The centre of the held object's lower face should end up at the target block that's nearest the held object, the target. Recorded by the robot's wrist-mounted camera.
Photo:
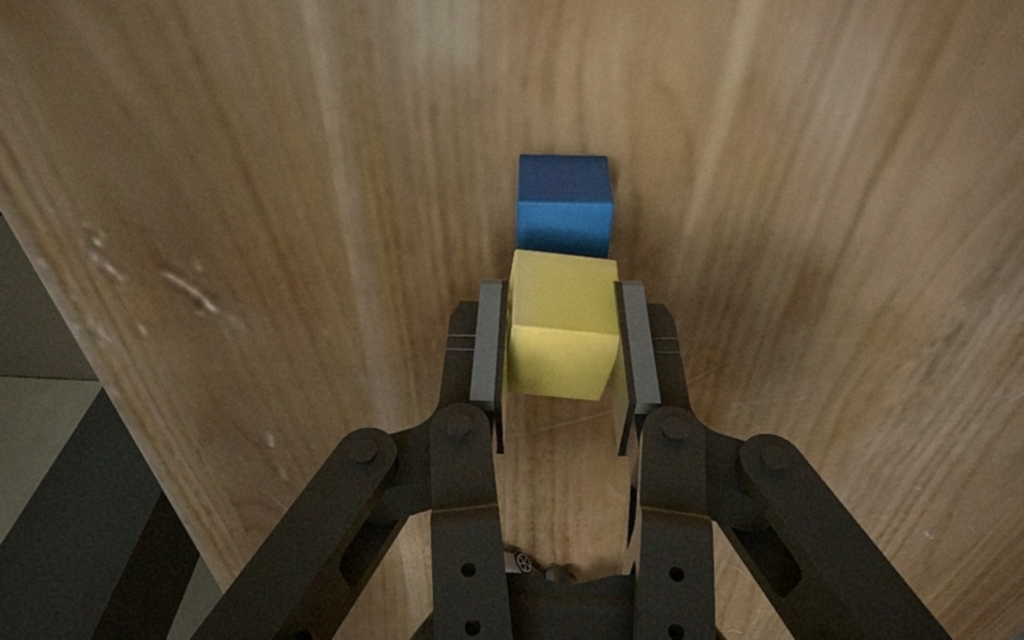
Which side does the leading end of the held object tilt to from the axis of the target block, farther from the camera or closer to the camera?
Closer
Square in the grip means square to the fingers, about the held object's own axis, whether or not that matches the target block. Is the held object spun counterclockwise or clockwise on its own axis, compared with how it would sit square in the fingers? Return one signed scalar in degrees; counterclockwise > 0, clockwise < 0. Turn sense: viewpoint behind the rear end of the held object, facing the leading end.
-8
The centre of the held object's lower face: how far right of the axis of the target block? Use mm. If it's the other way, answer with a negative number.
-1.8
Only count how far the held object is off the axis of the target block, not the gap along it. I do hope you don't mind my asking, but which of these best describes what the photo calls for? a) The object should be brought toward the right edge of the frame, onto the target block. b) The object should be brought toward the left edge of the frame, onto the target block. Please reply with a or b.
a
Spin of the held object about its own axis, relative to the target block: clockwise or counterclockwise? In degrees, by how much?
Clockwise, 7 degrees
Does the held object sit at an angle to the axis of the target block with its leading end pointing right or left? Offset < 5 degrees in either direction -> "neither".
neither
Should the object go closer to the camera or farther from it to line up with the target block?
Closer
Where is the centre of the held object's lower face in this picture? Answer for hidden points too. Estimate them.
[557, 288]
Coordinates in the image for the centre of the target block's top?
[562, 242]
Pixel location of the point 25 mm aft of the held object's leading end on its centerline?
[558, 364]
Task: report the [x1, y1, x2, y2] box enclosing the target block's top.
[514, 201, 615, 280]
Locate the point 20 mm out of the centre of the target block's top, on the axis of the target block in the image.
[564, 290]
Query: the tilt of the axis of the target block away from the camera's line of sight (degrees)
36 degrees
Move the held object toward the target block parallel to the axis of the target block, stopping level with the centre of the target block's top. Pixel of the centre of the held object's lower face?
[556, 262]
